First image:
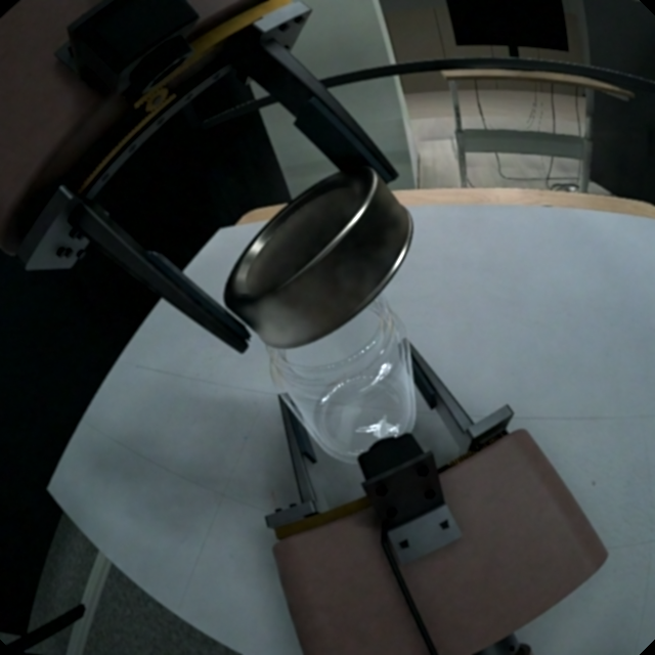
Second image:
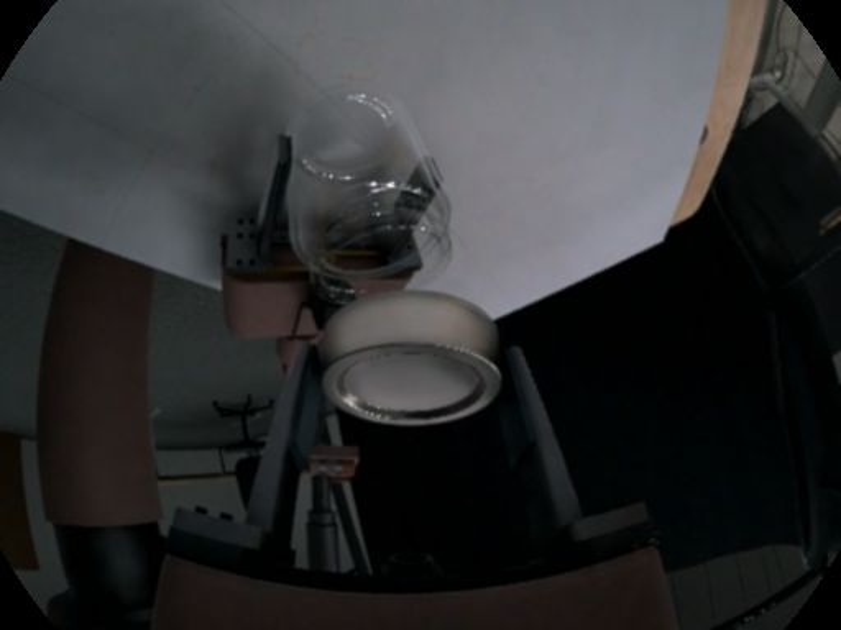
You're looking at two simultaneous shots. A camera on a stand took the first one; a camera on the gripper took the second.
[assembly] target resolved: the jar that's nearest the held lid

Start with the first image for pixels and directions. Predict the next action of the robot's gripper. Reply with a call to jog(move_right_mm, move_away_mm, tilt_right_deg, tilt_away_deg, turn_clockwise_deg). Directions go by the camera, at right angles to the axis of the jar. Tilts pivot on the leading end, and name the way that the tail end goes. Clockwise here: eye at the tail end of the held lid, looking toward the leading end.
jog(-8.7, 8.7, 21, -7, 0)
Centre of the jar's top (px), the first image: (323, 317)
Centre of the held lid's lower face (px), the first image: (326, 266)
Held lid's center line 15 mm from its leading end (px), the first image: (301, 239)
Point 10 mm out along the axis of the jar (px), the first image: (317, 302)
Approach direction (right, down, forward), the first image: [0.27, 0.66, 0.70]
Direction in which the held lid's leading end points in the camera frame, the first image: [0.61, 0.56, 0.56]
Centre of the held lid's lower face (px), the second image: (410, 349)
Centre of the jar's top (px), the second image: (384, 272)
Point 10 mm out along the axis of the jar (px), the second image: (389, 293)
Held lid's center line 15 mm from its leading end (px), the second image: (410, 381)
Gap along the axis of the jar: 31.8 mm
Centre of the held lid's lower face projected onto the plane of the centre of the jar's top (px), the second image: (392, 284)
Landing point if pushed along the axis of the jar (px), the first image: (346, 323)
